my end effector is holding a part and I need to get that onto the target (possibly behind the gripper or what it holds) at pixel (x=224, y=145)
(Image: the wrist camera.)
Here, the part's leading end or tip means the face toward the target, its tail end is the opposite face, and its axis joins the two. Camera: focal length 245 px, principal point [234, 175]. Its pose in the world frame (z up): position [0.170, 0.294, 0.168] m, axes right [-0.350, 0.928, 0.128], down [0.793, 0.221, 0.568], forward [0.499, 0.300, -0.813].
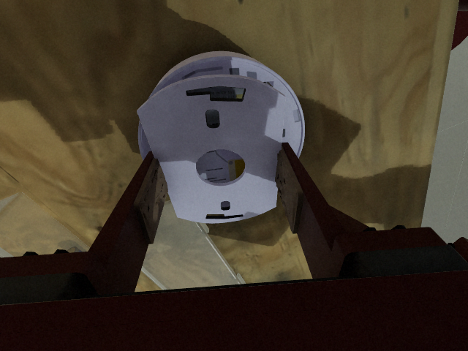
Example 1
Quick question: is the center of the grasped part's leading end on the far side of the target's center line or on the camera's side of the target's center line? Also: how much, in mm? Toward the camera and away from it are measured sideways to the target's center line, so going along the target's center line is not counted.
camera's side, 1.3 mm

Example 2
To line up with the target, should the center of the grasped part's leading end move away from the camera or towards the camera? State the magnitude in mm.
away, 1.3 mm

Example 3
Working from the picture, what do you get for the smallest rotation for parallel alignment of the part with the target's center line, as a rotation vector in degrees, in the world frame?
[0, -11, 0]

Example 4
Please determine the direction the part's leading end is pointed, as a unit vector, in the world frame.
[-0.19, 0.00, -0.98]

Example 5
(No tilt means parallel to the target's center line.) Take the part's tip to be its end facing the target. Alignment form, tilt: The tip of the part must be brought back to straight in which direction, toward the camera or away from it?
The tip must be brought back 10° away from the camera.

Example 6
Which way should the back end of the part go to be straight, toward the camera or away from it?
Toward the camera, by 10°.

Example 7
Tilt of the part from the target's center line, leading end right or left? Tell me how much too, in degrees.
right, 5°

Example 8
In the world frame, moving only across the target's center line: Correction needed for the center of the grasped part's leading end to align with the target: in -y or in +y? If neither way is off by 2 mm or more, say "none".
+y

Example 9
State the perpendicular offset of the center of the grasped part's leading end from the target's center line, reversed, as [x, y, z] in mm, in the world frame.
[-1.0, 4.7, 0.0]

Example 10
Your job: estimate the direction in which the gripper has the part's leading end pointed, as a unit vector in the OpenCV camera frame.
[-0.06, -0.71, 0.71]

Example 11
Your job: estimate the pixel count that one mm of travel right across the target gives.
1.7

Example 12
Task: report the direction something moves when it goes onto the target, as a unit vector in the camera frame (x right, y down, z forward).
[-0.13, -0.57, 0.81]

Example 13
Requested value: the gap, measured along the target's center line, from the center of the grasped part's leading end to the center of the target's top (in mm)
23.4 mm

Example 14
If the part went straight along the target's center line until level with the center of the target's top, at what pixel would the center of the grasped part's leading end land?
[216, 145]
